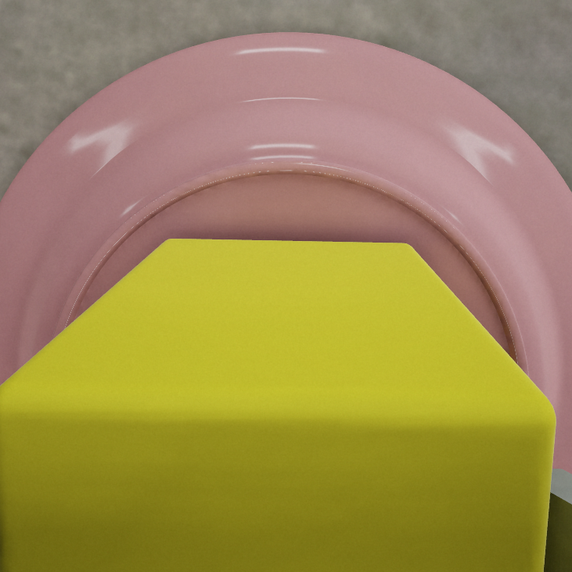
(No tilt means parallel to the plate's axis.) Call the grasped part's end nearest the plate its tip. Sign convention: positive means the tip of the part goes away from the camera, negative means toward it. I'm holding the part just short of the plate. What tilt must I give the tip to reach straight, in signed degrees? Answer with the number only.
4
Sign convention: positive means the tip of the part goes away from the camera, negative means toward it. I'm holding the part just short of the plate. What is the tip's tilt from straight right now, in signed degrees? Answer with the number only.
-4
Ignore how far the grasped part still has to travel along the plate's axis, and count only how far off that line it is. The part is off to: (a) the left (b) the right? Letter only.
a
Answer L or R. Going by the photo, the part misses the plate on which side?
L
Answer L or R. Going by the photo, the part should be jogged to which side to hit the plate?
R
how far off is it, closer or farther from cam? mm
closer, 13.1 mm
